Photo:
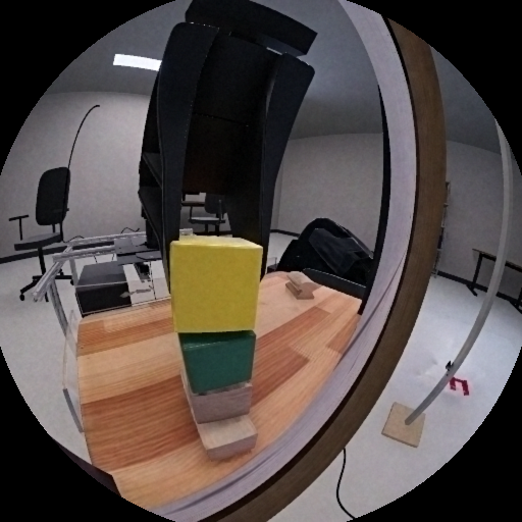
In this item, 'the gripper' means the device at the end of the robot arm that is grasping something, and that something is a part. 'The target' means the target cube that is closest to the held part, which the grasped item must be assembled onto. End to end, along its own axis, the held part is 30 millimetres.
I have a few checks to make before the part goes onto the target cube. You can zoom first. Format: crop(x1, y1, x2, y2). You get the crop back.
crop(130, 200, 300, 370)
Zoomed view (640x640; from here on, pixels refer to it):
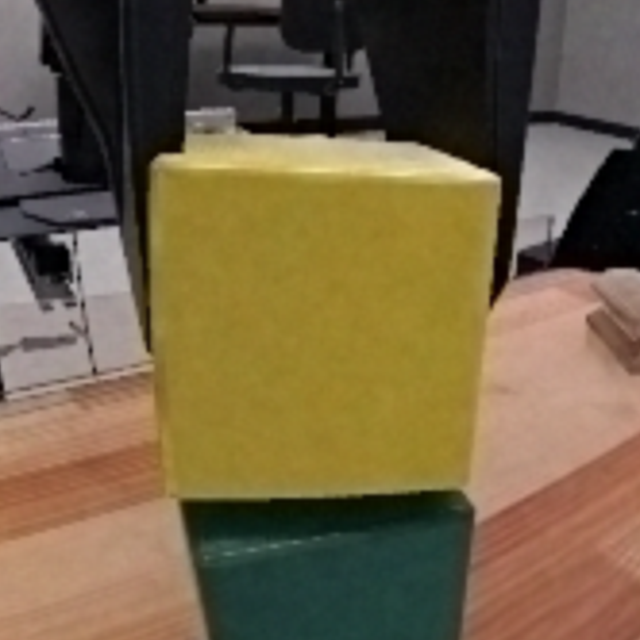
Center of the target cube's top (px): [303, 452]
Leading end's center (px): [305, 428]
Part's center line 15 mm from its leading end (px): [307, 295]
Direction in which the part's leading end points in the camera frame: [-0.10, 0.98, 0.19]
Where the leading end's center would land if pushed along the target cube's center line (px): [306, 449]
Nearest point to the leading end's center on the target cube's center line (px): [302, 430]
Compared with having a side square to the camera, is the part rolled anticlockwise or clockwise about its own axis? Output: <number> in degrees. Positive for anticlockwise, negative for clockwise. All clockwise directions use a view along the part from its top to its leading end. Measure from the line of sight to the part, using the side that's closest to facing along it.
6
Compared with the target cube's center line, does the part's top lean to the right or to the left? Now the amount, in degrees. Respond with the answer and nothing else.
2° right
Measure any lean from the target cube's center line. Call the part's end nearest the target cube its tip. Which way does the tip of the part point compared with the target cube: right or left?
Left
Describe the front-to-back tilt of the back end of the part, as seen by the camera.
Leaning away from the camera
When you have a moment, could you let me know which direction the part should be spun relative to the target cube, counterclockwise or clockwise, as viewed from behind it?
Counterclockwise
